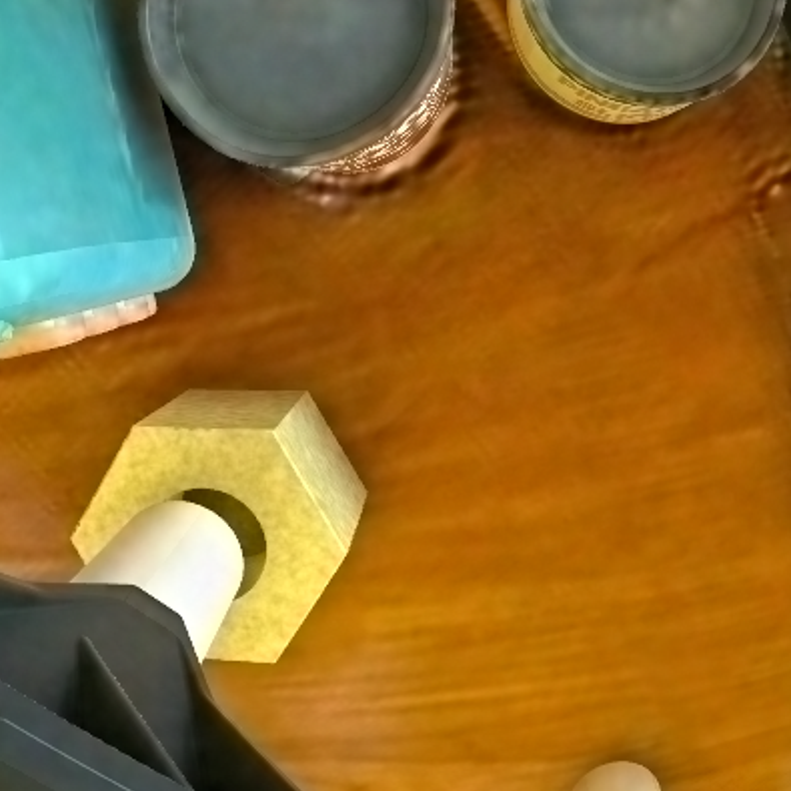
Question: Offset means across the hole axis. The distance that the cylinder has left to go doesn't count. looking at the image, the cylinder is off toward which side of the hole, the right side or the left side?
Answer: the left side
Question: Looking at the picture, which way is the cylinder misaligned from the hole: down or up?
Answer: Up
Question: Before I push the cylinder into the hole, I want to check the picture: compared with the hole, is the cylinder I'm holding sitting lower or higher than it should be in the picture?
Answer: higher
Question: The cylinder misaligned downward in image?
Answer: No
